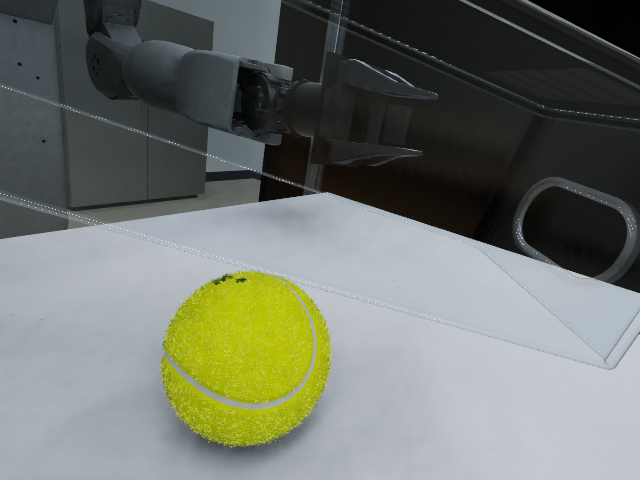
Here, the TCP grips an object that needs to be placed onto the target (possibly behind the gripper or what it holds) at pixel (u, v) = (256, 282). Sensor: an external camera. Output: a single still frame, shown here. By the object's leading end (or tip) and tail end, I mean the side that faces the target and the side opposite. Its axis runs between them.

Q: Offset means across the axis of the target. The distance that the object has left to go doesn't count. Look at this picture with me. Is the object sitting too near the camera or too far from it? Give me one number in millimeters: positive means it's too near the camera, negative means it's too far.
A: -3 mm

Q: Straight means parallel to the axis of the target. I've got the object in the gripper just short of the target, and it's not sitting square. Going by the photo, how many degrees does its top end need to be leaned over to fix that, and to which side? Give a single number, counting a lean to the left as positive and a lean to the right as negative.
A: 11°

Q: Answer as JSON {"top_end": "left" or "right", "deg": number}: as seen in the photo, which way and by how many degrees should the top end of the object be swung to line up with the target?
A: {"top_end": "left", "deg": 11}

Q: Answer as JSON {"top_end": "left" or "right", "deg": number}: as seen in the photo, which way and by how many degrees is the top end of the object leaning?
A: {"top_end": "right", "deg": 11}

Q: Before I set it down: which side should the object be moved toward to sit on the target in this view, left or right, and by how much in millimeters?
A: Right, 10 millimeters

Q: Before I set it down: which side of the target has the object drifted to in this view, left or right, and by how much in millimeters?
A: Left, 10 millimeters

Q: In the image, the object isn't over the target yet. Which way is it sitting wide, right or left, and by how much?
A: Left, 10 mm

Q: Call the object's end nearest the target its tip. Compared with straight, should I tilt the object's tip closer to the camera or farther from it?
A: Closer to the camera.

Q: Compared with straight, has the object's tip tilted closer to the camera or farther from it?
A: Farther from the camera.

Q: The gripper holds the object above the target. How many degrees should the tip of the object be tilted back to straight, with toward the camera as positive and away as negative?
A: +3°
